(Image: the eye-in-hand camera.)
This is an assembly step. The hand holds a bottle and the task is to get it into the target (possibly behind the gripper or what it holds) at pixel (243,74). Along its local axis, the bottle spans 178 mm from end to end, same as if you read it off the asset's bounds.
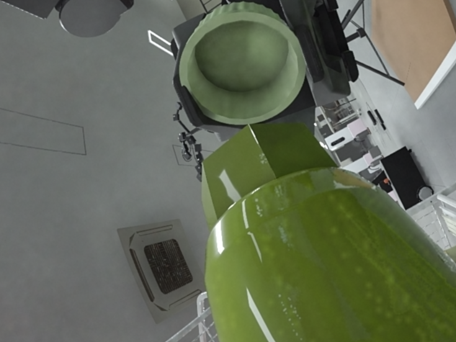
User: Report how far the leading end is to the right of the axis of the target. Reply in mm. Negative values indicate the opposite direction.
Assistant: 1.7
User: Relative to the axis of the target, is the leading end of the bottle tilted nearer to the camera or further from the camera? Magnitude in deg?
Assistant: Further, 2 deg
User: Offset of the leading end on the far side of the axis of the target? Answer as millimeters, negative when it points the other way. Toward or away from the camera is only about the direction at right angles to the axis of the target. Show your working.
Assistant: Leading end at (264, 175), target at (243, 74)
Gap along the axis ≈ 25.5 mm
Pushed straight in, it lands at (253, 103)
Its miss has a component of 30.3 px further from the camera
Scale that way ≈ 3.28 px/mm
Offset = 30.3 / 3.28 = 9.2 mm
Final answer: 9.2
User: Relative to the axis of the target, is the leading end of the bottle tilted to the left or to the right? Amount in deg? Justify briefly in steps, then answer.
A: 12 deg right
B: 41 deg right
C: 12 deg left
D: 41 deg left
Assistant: Leading end at (264, 175)
20 mm back along its center line: (309, 262)
If it were straight, that would be at (282, 272)
The difference has a component of 28.0 px to the right
At about 6.46 px/mm, that's 28.0 / 6.46 = 4.3 mm
Its back end leans asin(4.3 / 20) = 12° that way, so its leading end points to the left
Final answer: C
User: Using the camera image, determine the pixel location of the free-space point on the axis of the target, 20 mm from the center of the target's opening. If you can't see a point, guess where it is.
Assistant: (247, 123)
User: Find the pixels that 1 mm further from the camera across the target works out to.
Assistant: 3.5
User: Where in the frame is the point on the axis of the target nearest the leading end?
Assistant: (250, 143)
